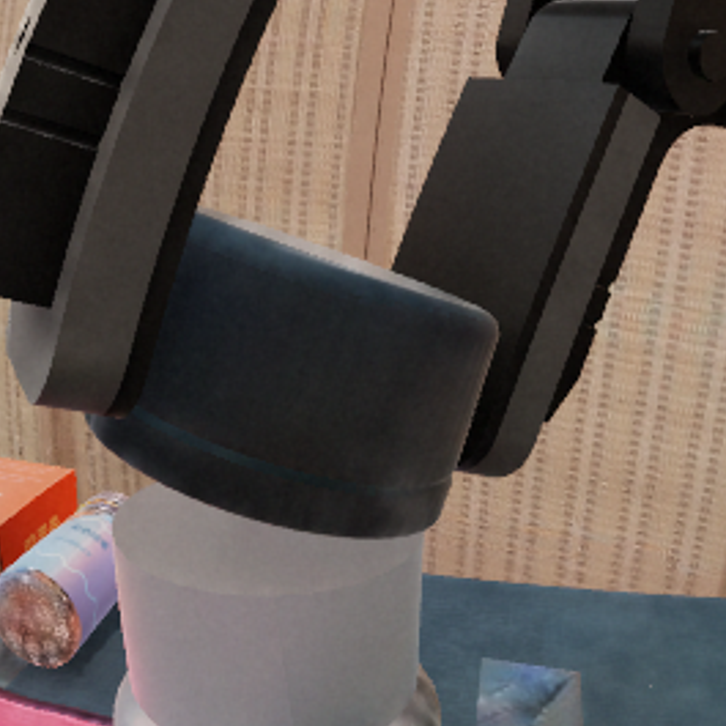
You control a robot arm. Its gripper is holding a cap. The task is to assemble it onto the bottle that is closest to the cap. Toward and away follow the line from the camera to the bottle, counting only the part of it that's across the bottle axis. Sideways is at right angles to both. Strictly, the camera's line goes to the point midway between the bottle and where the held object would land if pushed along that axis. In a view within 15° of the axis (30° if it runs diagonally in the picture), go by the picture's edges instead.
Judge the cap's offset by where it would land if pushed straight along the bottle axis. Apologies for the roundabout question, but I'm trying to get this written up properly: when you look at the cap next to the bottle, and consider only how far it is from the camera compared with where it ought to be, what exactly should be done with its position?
Move it closer to the camera

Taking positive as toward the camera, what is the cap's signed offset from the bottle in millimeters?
-1.5 mm
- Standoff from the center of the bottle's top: 4.9 mm

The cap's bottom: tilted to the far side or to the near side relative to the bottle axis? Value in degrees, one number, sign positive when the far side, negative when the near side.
-3

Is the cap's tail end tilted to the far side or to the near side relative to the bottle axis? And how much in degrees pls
3° to the far side
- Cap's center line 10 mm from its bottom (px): (298, 342)
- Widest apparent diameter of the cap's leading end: 374 px
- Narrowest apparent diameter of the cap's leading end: 111 px
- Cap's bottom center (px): (262, 456)
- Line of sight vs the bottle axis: 66°

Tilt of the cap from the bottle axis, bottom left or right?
Left
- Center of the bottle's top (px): (267, 517)
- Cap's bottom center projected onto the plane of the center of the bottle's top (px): (262, 510)
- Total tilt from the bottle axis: 16°
